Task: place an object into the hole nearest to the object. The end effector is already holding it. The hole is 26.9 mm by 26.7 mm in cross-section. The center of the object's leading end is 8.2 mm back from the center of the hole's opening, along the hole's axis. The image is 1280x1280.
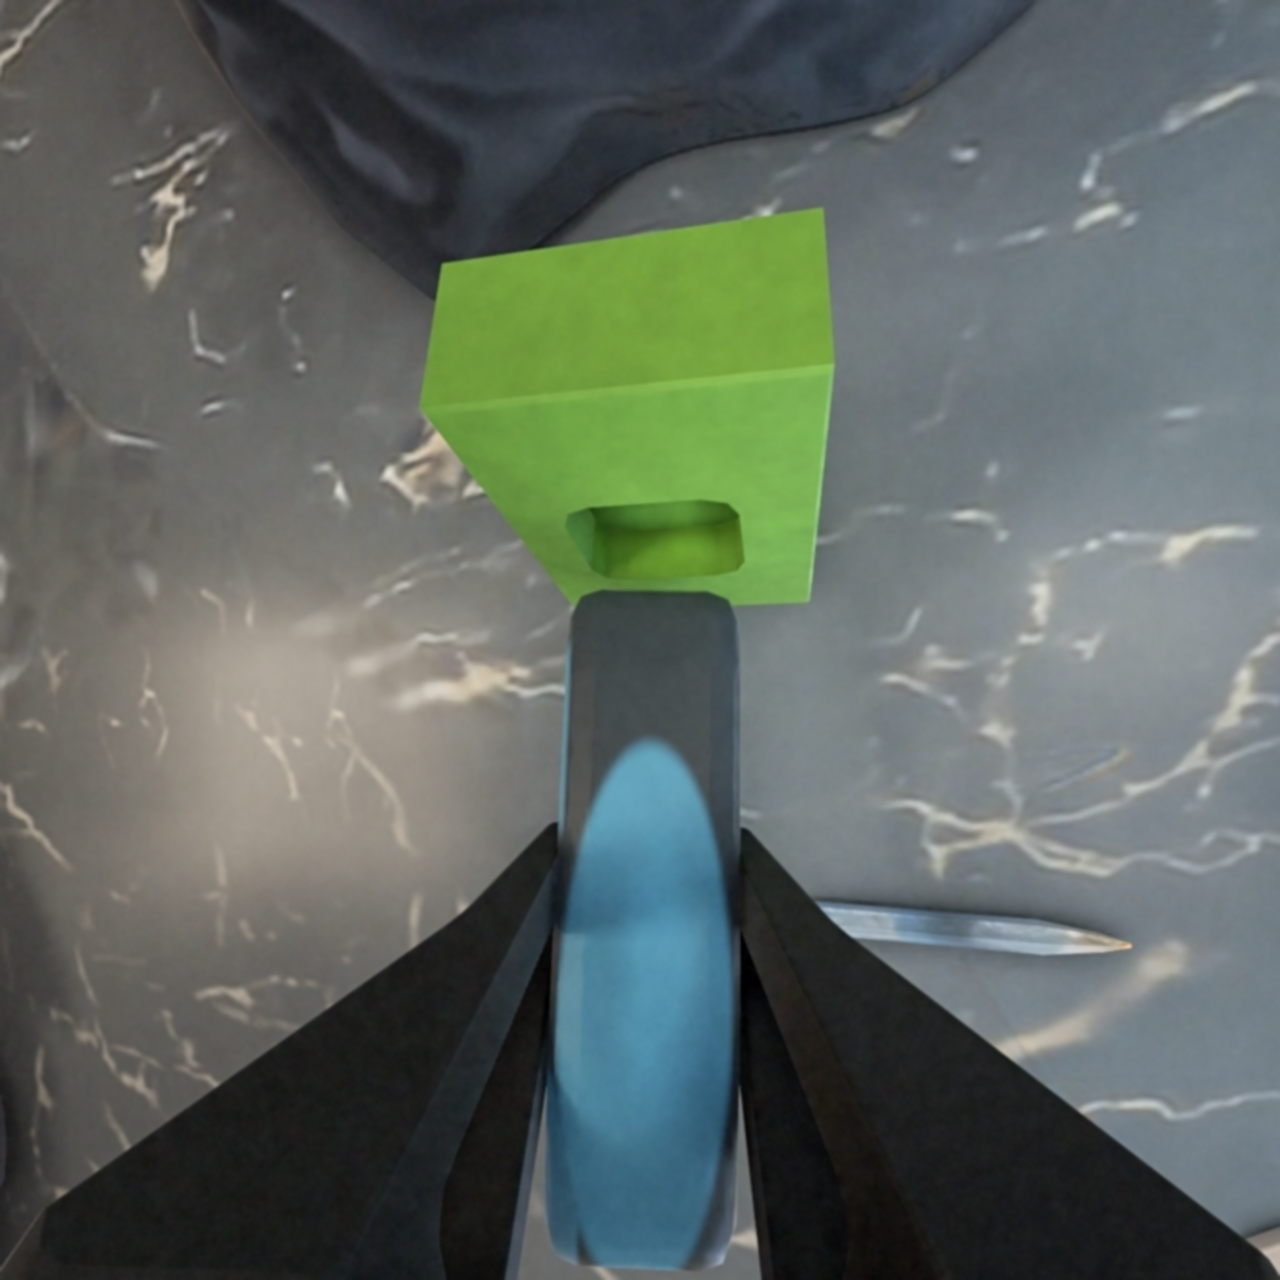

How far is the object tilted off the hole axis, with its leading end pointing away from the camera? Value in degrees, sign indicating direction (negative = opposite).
-7.6
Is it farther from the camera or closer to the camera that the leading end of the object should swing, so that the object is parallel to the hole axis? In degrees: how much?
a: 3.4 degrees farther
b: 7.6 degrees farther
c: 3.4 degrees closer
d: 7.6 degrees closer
b
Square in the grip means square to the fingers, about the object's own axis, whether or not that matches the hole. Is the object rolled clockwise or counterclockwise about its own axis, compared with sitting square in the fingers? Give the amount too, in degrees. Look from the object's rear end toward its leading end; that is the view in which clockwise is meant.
Counterclockwise, 0.7 degrees
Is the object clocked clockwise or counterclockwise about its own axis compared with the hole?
Clockwise
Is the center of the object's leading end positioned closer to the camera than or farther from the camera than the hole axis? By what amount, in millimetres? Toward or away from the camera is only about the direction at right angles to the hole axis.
Farther, 4.1 mm
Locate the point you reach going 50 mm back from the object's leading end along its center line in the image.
(647, 922)
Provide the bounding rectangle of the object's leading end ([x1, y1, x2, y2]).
[577, 581, 732, 617]
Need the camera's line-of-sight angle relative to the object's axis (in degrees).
75.7 degrees
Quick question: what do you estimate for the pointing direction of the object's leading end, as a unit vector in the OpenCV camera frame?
[0.03, -0.98, 0.19]
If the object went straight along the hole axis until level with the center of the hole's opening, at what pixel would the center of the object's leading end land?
(656, 555)
